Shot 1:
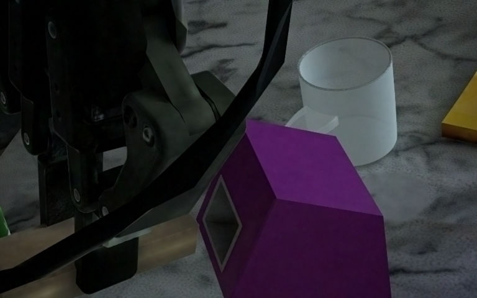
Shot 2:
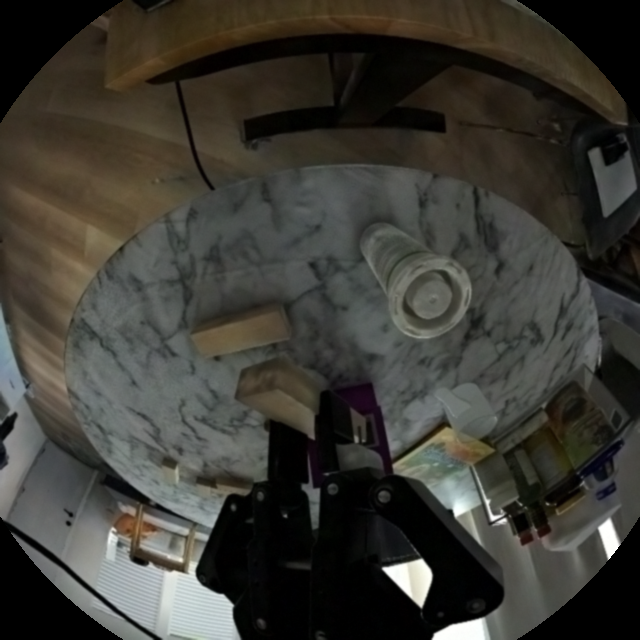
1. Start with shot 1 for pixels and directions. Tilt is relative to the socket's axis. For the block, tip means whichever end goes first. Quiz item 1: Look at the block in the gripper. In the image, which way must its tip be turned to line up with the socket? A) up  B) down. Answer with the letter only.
B
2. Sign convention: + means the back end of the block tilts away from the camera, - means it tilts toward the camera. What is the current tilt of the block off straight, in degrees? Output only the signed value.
-7
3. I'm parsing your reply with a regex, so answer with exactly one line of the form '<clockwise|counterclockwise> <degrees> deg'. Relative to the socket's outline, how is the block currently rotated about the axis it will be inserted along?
clockwise 5 deg
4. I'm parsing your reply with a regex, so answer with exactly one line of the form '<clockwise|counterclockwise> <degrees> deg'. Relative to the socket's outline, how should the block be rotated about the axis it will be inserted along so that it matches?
counterclockwise 5 deg
